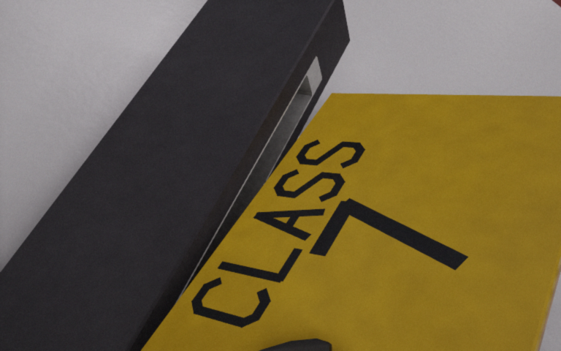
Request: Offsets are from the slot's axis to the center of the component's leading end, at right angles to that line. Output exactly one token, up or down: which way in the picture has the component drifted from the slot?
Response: up
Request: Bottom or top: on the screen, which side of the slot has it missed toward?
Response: top
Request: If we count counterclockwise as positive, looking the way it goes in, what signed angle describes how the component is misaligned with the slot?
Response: -9°
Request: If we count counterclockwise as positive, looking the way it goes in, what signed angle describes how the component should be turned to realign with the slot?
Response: 9°
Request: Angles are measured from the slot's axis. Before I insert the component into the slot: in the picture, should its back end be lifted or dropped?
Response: Dropped
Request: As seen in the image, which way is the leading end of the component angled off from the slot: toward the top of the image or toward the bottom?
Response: bottom
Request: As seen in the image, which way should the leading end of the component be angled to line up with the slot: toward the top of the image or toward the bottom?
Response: top
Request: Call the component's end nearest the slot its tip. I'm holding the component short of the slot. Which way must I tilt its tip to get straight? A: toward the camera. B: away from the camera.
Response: A
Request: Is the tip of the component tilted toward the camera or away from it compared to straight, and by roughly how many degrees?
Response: Away from the camera, 9°
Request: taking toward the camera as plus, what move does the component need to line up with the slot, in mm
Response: -3.9 mm
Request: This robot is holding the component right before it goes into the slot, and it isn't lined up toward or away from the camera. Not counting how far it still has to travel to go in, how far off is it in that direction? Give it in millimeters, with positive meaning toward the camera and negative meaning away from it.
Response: +3.9 mm
